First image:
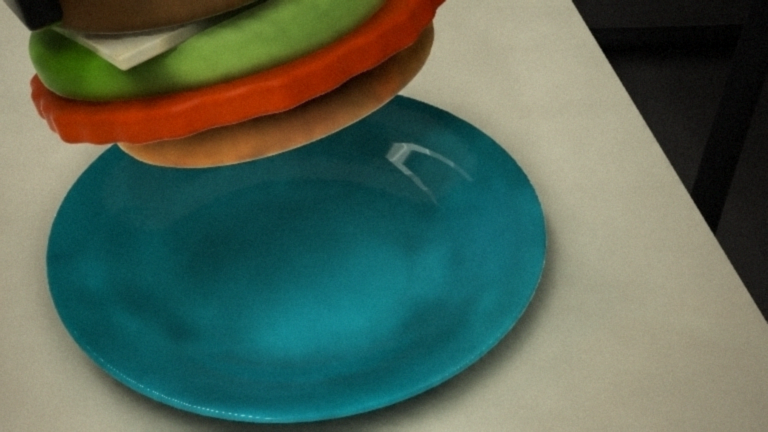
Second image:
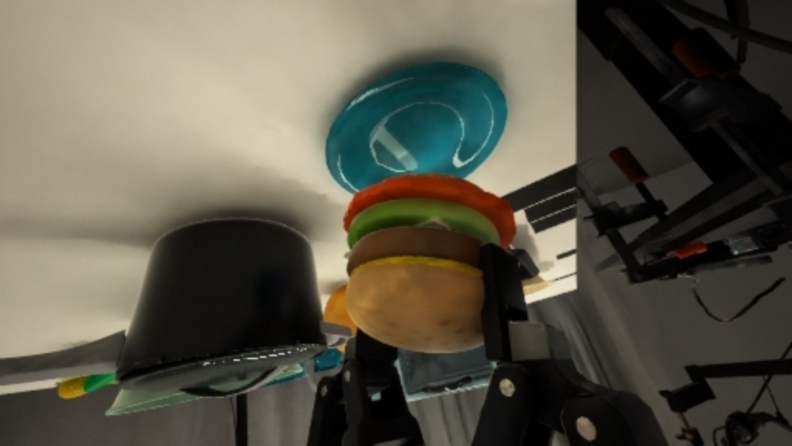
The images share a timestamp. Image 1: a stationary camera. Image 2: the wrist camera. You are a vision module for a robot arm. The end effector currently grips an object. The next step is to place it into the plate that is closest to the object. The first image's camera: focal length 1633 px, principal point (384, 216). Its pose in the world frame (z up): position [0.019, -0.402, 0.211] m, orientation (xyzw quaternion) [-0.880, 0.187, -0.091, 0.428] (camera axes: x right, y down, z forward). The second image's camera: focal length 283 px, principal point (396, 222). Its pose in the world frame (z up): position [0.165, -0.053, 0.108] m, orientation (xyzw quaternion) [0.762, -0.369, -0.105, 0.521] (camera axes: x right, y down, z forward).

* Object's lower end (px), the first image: (279, 92)
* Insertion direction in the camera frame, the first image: [0.00, 0.79, 0.62]
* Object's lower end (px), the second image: (433, 209)

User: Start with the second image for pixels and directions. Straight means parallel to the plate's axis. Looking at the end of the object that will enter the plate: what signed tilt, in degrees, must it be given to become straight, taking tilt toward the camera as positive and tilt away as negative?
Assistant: 9°

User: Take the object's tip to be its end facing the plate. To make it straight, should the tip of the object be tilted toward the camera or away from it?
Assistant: The tip should be tilted 9° toward the camera.

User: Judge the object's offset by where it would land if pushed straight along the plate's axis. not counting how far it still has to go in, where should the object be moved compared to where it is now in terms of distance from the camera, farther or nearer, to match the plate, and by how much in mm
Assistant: nearer, 0.9 mm
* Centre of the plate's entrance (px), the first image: (291, 238)
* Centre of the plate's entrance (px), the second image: (416, 154)
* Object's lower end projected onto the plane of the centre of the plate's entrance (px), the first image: (286, 241)
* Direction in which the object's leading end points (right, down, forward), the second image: [0.12, -0.86, 0.50]
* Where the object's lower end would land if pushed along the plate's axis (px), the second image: (415, 156)
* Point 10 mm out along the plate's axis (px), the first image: (290, 198)

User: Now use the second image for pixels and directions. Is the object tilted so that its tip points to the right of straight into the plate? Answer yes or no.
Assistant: yes
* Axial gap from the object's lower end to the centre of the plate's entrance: 35.0 mm
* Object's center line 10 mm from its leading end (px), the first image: (261, 43)
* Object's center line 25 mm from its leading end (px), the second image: (429, 255)
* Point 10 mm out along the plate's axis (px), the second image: (421, 169)

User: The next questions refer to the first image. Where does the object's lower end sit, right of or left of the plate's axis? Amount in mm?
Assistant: 1.1 mm left
